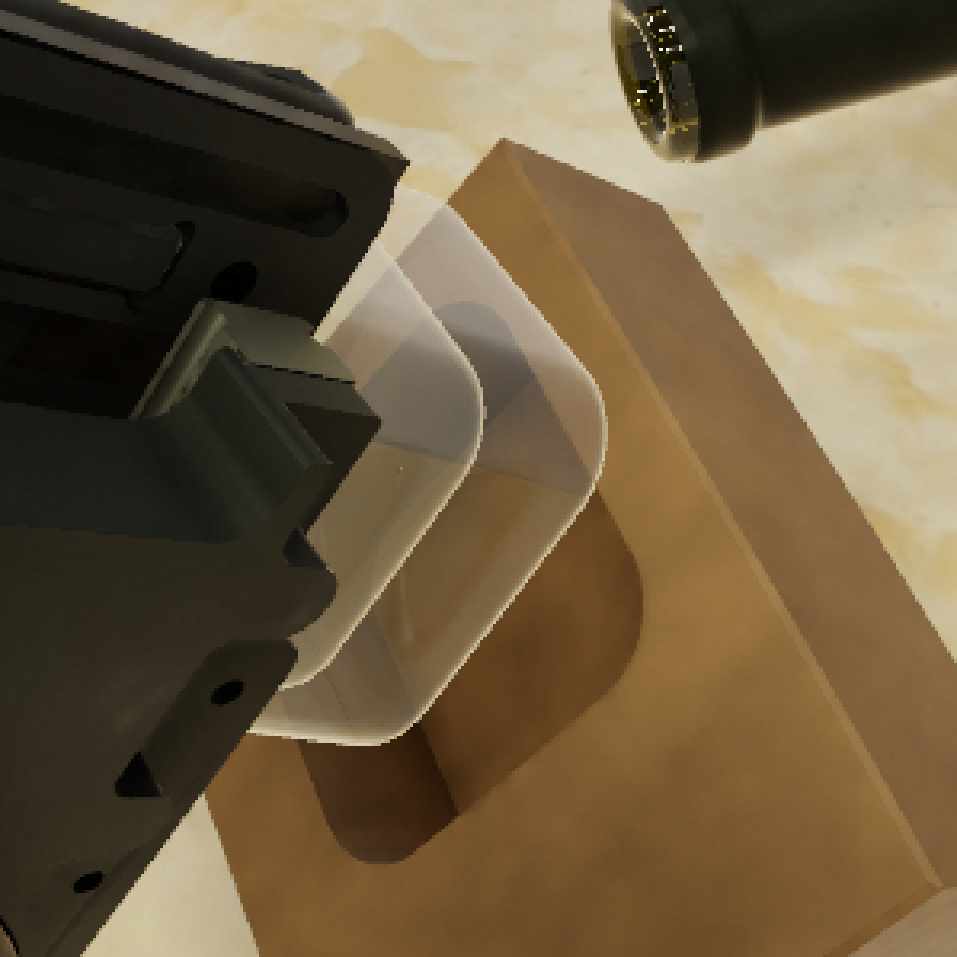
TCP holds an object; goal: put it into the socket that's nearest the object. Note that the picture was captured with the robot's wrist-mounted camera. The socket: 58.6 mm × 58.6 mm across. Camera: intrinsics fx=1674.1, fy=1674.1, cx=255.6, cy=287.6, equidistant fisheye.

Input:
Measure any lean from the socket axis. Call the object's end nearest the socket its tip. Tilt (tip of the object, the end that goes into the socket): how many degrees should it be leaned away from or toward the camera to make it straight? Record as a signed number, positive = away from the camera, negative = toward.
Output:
4°
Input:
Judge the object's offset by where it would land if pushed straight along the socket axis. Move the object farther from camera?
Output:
Yes
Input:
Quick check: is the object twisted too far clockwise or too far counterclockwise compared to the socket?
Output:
counterclockwise
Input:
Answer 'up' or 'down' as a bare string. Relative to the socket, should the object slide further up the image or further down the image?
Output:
down
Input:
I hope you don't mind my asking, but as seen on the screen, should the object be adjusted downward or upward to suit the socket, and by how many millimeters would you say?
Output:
Downward, 13.9 mm
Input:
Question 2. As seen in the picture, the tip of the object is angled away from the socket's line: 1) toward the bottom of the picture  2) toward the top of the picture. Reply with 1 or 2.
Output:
1
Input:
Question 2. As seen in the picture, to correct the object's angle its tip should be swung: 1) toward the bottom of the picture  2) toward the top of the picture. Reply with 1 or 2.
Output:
2
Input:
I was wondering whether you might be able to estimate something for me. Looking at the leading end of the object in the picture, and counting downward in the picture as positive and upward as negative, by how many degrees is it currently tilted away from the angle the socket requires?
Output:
+2°
